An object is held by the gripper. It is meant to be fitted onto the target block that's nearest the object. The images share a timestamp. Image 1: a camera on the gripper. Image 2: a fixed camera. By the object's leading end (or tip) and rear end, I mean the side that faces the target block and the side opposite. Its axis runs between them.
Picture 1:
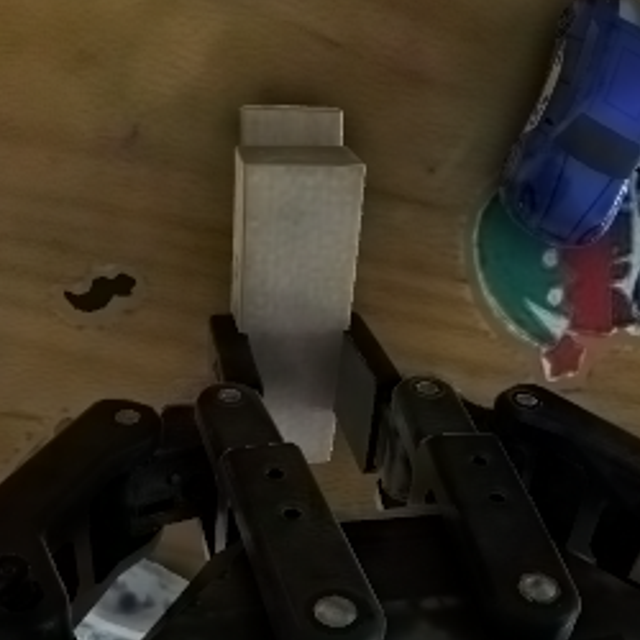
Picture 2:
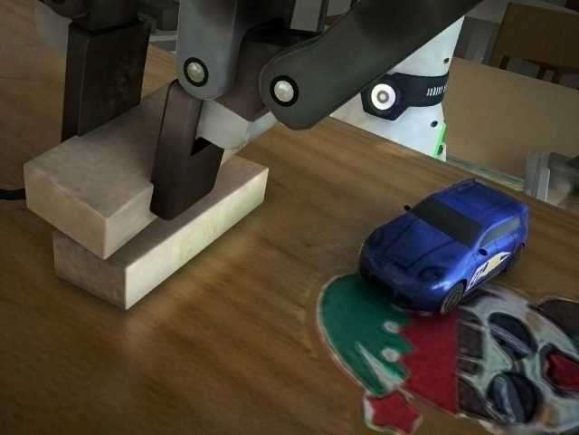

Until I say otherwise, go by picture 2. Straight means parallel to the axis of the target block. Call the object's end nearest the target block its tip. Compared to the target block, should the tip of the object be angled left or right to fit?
Right.
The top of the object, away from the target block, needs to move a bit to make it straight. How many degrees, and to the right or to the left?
3.9° to the left
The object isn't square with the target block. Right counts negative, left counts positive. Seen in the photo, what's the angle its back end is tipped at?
-3.9°
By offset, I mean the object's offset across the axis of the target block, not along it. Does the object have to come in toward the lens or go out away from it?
out
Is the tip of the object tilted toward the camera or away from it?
away
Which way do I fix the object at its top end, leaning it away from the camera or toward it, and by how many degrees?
Away from the camera, 14.6°
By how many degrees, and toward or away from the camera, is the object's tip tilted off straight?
14.6 degrees, away from the camera.
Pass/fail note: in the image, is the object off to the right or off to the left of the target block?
Off to the left
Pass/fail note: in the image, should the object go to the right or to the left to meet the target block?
To the right
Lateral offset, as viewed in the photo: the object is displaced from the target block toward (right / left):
Left
